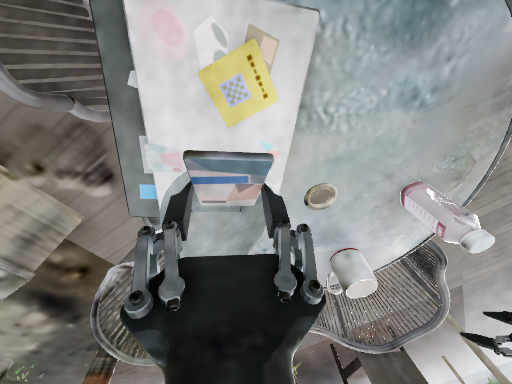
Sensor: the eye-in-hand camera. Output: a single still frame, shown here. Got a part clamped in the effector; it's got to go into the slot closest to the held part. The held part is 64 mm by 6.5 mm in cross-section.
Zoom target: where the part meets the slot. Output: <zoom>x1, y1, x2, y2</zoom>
<zoom>140, 100, 290, 250</zoom>
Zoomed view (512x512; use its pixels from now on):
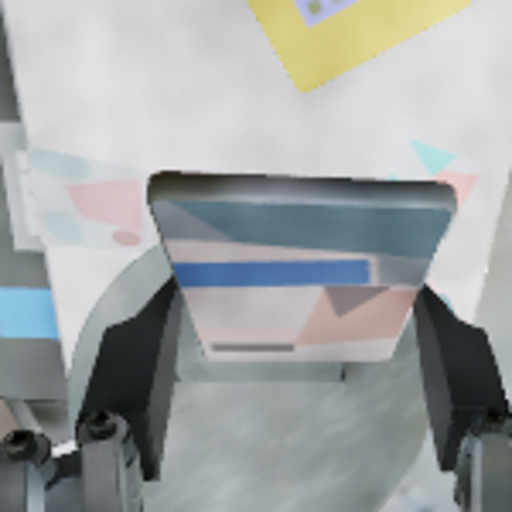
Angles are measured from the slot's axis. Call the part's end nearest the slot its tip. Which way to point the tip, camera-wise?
Toward the camera.
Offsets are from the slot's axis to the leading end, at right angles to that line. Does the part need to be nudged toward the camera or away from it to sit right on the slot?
Away from it
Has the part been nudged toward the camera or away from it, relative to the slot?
Toward it
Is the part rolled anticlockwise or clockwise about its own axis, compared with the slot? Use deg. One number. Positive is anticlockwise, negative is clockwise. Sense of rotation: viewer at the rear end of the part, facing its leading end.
1
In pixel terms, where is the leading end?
(299,352)
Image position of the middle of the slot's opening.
(258,371)
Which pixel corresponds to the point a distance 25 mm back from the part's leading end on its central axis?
(300,328)
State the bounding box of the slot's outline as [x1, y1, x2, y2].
[168, 361, 345, 381]
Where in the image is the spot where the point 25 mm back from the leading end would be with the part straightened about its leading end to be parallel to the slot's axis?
(298,326)
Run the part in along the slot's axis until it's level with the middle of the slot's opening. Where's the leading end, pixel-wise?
(299,373)
